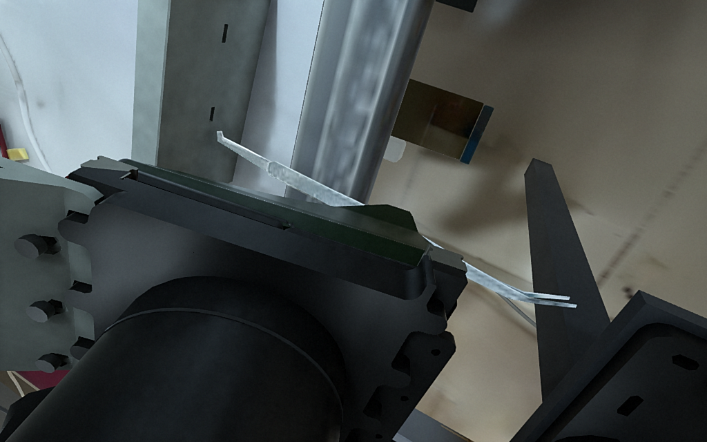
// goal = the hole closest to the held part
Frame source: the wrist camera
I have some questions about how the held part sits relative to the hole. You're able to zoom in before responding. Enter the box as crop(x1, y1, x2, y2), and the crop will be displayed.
crop(180, 70, 280, 170)
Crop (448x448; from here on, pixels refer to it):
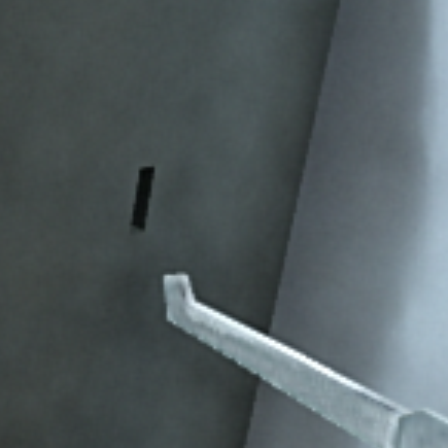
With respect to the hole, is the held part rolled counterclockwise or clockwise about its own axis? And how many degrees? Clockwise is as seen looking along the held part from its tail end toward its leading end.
0°
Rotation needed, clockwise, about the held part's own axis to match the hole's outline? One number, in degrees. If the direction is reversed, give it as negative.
0
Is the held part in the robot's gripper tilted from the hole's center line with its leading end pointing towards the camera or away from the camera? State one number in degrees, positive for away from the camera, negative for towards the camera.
-1
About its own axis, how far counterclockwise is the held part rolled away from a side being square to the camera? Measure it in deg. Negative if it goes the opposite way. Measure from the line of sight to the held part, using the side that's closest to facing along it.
28
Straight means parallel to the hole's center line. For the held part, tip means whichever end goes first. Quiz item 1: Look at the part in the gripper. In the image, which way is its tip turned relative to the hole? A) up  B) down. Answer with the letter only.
B
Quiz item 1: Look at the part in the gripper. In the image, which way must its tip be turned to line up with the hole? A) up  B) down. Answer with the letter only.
A
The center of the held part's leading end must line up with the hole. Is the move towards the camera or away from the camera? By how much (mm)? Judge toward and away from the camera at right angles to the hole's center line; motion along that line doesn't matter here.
9 mm towards
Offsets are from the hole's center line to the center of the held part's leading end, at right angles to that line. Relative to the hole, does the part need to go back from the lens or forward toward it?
Forward toward the lens, 9 mm.
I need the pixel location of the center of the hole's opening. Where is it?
(142, 200)
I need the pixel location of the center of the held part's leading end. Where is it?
(164, 291)
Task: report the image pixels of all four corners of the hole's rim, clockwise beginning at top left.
(139, 167), (155, 165), (144, 231), (129, 234)
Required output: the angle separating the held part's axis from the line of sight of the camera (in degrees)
56
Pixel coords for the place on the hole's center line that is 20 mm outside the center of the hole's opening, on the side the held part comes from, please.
(278, 276)
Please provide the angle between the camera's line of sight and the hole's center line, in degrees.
54
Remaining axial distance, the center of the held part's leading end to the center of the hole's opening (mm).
2 mm
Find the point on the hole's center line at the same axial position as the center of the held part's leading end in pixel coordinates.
(157, 208)
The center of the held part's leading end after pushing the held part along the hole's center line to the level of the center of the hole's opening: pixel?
(149, 283)
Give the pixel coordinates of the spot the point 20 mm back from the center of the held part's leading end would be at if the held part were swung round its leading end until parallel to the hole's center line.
(294, 365)
